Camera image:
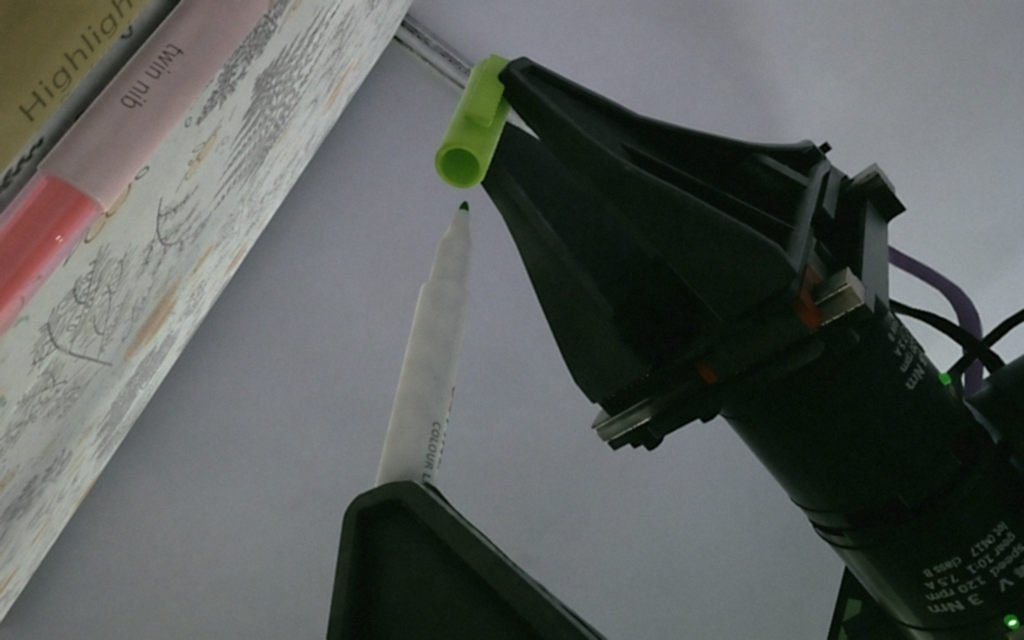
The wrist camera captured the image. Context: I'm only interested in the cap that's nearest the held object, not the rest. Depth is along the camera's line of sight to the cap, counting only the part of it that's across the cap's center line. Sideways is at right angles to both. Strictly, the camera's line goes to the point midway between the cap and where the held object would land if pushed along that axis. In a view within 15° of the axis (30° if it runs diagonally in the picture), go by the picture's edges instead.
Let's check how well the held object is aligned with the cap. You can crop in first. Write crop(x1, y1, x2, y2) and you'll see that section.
crop(360, 60, 590, 290)
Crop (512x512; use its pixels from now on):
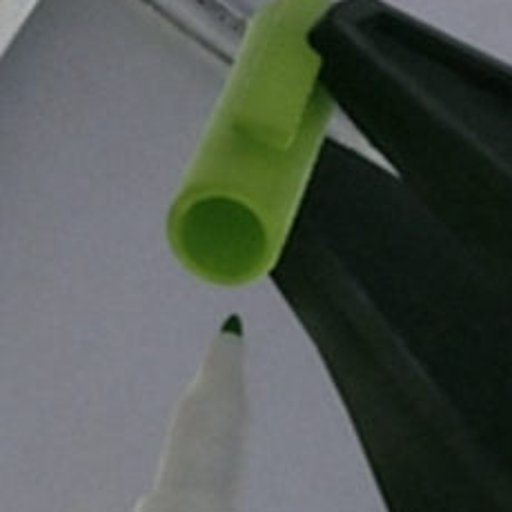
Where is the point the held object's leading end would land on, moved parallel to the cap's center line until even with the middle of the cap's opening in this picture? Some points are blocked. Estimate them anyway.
[239, 303]
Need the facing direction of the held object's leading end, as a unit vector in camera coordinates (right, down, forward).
[0.13, -0.86, 0.49]
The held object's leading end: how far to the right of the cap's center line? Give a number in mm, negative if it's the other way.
3.9
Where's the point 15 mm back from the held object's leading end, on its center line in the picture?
[208, 440]
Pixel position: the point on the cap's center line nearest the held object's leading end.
[218, 246]
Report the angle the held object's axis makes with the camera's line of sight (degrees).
52
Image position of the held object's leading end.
[235, 314]
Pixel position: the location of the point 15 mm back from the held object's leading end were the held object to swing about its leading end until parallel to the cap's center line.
[200, 405]
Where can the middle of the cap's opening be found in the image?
[222, 236]
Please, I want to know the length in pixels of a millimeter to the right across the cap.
10.7
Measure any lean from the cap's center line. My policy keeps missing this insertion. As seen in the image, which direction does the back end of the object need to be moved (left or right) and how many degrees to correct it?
Left, 8 degrees
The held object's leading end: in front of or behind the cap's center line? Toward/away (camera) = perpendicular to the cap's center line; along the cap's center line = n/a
behind
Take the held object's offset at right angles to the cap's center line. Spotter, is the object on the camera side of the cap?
No
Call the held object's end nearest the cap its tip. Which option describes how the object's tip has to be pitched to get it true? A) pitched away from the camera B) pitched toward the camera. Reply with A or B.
A
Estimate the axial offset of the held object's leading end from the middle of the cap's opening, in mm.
1.9
